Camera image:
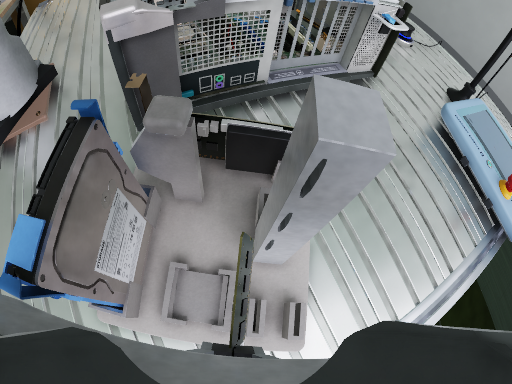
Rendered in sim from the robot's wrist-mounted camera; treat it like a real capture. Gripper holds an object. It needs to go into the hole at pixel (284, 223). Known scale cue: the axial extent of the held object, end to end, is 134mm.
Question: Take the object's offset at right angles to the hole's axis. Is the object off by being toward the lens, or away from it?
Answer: Toward the lens, 6.6 mm.

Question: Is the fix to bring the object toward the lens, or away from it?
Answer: Away from the lens, 6.6 mm.

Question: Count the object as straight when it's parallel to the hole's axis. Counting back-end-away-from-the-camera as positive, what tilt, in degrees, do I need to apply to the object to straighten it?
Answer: -9 degrees

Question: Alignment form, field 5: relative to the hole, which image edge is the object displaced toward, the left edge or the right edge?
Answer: Left edge

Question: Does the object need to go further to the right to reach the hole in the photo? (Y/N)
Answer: Y

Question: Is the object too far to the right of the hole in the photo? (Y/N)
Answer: N
